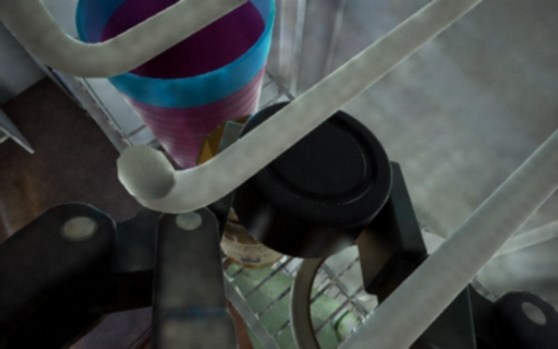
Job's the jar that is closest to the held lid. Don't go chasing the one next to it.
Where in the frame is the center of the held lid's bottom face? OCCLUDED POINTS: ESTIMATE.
(300, 193)

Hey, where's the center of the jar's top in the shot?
(249, 159)

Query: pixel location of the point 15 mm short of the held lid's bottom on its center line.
(313, 163)

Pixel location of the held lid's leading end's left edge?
(229, 182)

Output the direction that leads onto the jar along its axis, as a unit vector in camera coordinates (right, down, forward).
[-0.04, 0.41, 0.91]

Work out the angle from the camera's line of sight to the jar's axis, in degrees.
26°

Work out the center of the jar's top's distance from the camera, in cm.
12.7 cm

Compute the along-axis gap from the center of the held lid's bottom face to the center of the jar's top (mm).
10.2 mm

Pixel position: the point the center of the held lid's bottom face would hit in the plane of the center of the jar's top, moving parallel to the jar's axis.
(297, 204)

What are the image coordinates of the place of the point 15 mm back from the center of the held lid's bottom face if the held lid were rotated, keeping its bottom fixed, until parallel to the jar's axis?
(304, 173)

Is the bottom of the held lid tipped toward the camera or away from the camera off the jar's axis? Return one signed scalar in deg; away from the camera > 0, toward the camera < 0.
-14

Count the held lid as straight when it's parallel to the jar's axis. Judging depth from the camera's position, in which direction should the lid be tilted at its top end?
Toward the camera's position

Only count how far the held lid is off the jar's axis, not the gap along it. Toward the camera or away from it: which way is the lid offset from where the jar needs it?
Toward

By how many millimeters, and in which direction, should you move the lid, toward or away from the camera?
15.7 mm away from the camera

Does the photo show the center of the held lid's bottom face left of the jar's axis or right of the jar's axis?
Right

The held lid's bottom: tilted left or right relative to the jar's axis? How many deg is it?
Left, 10°

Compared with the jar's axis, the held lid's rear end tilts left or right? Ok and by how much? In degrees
Right, 10°
